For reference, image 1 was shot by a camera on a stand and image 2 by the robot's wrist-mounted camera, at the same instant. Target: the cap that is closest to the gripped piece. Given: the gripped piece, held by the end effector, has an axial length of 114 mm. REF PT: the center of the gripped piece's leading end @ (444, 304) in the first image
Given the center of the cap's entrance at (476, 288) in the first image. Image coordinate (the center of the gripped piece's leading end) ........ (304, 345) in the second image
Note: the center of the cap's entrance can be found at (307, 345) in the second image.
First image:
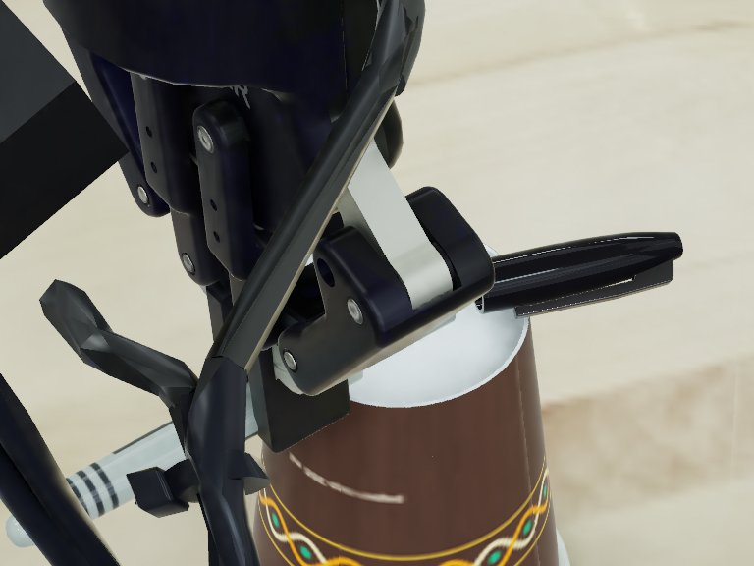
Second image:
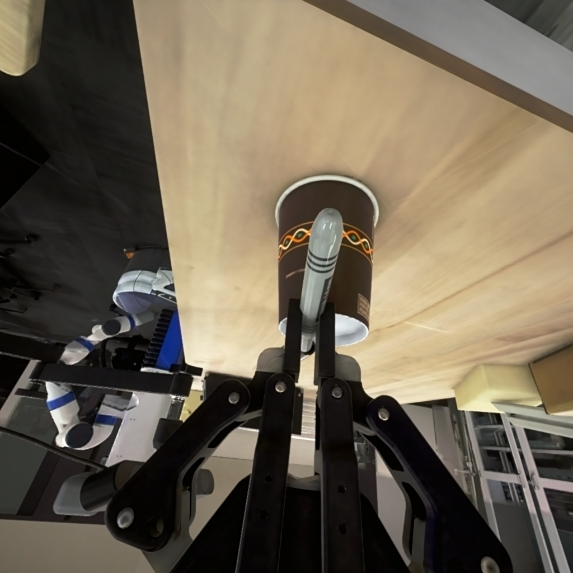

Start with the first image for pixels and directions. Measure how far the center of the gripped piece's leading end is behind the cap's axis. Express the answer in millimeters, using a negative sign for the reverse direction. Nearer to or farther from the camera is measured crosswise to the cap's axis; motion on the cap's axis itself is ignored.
-7
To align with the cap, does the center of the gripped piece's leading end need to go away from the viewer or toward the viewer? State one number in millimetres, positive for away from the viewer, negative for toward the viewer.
7
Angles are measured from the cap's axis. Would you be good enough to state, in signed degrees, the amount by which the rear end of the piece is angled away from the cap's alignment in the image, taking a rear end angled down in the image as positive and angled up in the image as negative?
+15°
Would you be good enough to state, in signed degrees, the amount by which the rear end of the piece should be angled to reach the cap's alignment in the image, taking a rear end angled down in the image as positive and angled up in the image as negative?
-15°
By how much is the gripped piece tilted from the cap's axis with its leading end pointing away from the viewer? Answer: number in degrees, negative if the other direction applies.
11
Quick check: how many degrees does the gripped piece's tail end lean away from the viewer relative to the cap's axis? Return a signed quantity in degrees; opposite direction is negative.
-11
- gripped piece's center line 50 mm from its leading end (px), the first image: (261, 402)
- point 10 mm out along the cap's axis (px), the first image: (435, 297)
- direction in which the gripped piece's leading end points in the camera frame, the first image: [0.83, -0.43, 0.35]
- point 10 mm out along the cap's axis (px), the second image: (313, 341)
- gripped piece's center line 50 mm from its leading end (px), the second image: (311, 310)
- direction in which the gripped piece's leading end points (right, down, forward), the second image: [-0.01, 0.55, 0.84]
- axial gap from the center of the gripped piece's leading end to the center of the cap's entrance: 10 mm
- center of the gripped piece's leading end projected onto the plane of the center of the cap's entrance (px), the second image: (299, 349)
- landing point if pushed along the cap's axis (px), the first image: (484, 296)
